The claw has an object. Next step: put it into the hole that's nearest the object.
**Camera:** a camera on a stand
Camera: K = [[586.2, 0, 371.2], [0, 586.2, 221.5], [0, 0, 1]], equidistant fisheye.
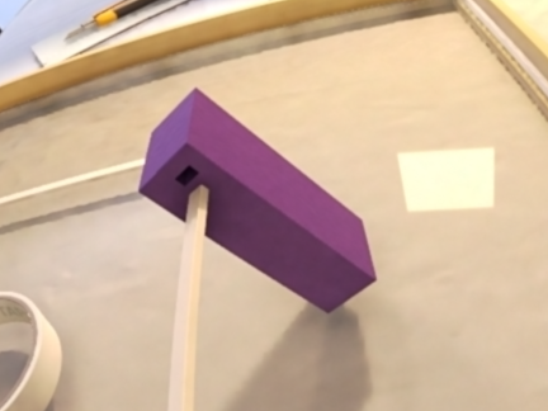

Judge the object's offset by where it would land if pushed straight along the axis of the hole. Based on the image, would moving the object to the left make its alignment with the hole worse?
No
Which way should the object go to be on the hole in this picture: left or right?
left
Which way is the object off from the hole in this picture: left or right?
right
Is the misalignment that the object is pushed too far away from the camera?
Yes
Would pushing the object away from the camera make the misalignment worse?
Yes
